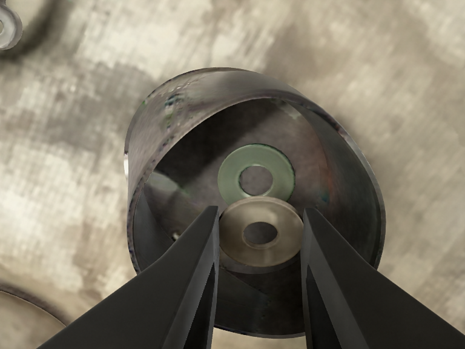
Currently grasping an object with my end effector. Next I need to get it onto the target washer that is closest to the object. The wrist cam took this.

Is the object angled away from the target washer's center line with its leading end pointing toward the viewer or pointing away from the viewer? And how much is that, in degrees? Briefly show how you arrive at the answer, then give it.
If it were straight, the object would be seen about 29° from end-on
It's seen about 41° from end-on
Its rear end leans 41 - 29 = 12° away from the viewer, so its leading end points toward the viewer
=> 12° toward

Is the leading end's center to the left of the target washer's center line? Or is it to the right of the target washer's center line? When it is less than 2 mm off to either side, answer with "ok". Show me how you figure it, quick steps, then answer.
Leading end at (260,230), target washer at (256,181)
Gap along the axis ≈ 33.3 mm
Pushed straight on, it lands at (257,181)
Its miss has a component of 1.3 px to the right
Scale that way ≈ 2.97 px/mm
Offset = 1.3 / 2.97 = 0.4 mm
=> ok

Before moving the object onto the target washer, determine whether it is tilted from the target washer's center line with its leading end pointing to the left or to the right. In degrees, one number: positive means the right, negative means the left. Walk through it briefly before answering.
Leading end at (260,230)
10 mm back along its center line: (260,257)
If it were straight, that would be at (261,250)
The difference has a component of 1.5 px to the left
At about 4.05 px/mm, that's 1.5 / 4.05 = 0.4 mm
Its rear end leans asin(0.4 / 10) = 2° that way, so its leading end points to the right
=> 2

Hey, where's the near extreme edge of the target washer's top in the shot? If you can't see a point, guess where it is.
(254,144)

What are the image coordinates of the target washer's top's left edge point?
(217,183)

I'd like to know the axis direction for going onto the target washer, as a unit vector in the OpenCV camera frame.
[0.03, -0.38, 0.93]

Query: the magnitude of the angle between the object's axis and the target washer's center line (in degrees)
12
